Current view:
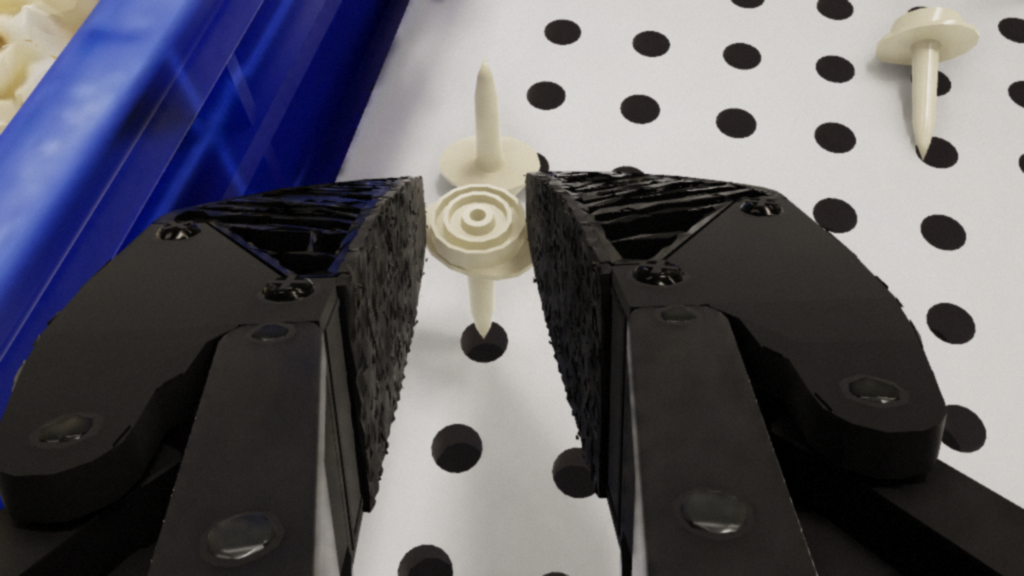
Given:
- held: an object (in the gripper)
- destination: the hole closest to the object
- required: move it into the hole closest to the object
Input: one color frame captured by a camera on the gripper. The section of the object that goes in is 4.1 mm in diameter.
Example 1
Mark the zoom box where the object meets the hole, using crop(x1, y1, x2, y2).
crop(380, 220, 560, 400)
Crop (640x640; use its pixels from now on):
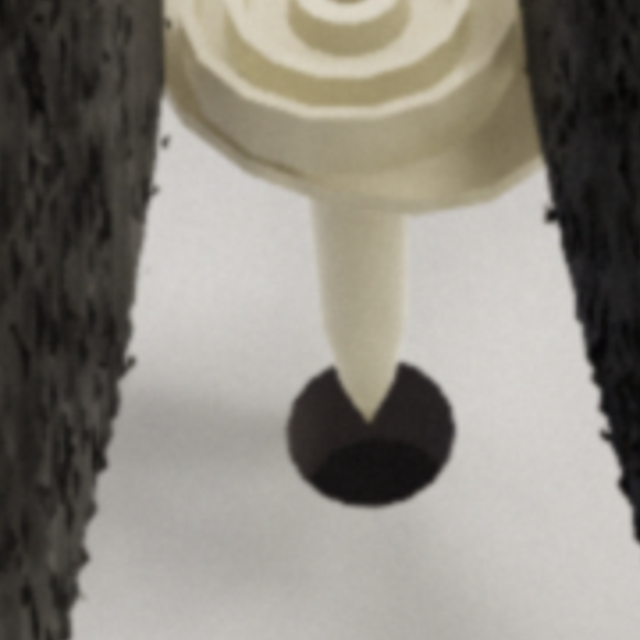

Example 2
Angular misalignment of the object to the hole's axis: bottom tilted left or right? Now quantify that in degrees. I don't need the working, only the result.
1° left

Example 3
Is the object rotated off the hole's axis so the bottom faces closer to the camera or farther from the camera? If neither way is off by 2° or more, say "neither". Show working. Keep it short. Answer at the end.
Bottom at (369, 424)
30 mm back along its center line: (353, 96)
If it were straight, that would be at (345, 154)
The difference has a component of 59.8 px farther from the camera
At about 16.22 px/mm, that's 59.8 / 16.22 = 3.7 mm
Its top leans asin(3.7 / 30) = 7° that way, so its bottom points closer to the camera
Answer: Closer
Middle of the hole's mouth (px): (371, 430)
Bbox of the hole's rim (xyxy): [287, 356, 454, 507]
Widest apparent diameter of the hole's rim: 169 px
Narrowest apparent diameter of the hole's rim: 150 px
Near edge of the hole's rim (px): (377, 507)
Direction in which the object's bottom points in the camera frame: [0.00, 0.62, 0.79]
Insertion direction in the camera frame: [0.01, 0.51, 0.86]
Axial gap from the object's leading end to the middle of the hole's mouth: 0.8 mm
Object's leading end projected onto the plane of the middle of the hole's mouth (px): (369, 429)
